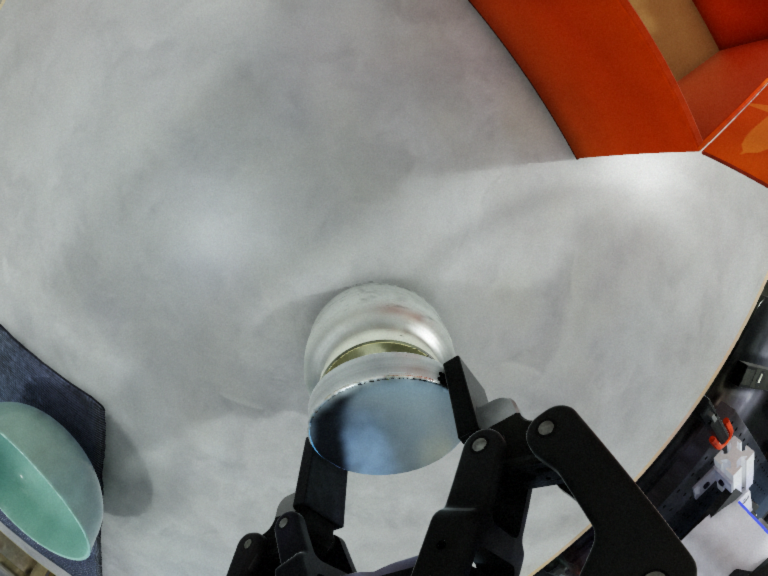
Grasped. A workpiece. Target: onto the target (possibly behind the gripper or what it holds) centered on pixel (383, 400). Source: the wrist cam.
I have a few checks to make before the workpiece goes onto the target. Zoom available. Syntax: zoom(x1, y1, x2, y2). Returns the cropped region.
zoom(270, 260, 520, 510)
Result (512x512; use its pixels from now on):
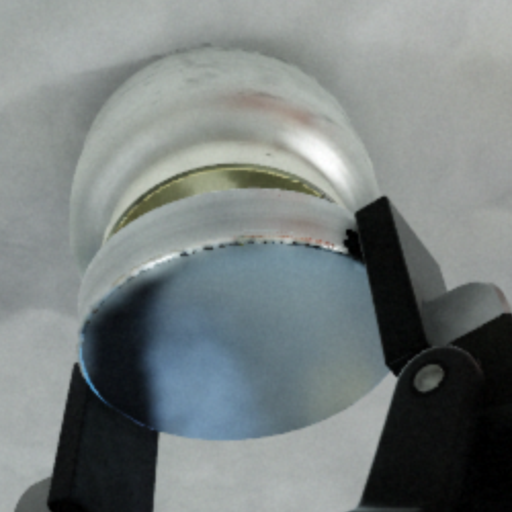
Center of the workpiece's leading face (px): (238, 307)
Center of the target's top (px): (233, 288)
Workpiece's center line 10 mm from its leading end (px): (244, 345)
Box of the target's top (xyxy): [98, 163, 365, 392]
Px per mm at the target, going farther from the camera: 3.9
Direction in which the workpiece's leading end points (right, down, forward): [-0.09, -0.50, 0.86]
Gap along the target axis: 12.7 mm
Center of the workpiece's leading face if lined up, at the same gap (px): (236, 321)
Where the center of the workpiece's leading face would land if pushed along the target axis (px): (235, 275)
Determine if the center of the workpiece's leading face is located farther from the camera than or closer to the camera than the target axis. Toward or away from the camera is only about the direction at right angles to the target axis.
Closer
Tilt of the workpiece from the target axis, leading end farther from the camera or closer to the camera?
Closer
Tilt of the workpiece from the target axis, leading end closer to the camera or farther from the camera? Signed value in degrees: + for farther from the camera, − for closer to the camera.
-16
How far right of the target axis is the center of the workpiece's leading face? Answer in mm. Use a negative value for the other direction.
0.7
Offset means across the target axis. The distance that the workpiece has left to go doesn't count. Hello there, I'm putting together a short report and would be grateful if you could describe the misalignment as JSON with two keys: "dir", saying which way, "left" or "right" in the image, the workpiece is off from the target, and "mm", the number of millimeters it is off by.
{"dir": "right", "mm": 0.7}
